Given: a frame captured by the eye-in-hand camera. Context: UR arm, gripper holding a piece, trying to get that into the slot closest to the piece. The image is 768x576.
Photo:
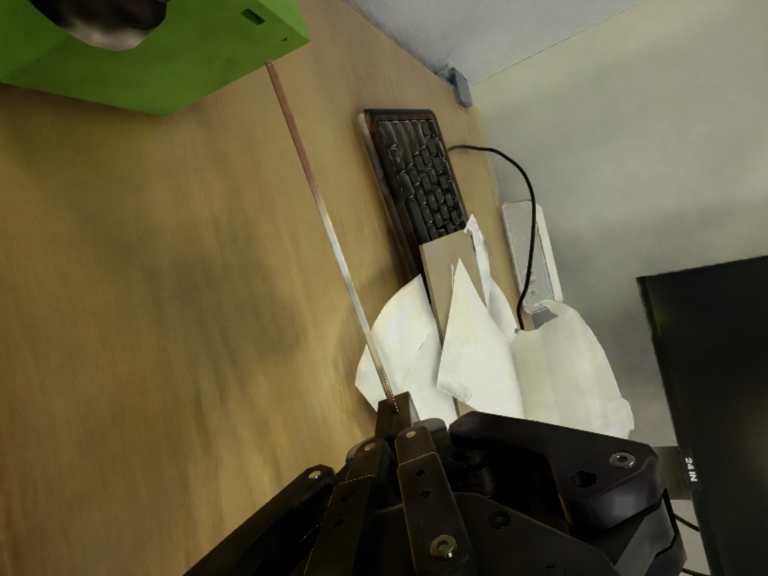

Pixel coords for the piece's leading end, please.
(269, 63)
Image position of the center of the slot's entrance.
(253, 17)
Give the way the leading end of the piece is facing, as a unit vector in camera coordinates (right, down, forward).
[-0.33, -0.93, -0.15]
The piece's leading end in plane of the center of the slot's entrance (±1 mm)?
no
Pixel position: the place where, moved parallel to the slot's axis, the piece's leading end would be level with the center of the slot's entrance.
(254, 22)
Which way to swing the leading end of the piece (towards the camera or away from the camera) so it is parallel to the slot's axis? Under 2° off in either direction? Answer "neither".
neither
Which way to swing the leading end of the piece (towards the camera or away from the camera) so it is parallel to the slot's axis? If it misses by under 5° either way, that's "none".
none
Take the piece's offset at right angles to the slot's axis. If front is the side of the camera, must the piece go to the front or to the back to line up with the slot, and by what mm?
To the front, 3.3 mm.
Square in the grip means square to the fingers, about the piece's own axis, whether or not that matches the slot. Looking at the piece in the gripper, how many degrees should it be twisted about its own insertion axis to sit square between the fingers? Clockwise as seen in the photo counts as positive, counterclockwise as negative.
-9°
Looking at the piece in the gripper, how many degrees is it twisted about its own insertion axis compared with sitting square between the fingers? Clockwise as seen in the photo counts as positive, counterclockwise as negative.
9°
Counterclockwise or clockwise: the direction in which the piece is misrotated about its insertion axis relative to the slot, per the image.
clockwise
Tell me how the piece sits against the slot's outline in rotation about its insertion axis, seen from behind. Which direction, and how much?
Clockwise, 22 degrees
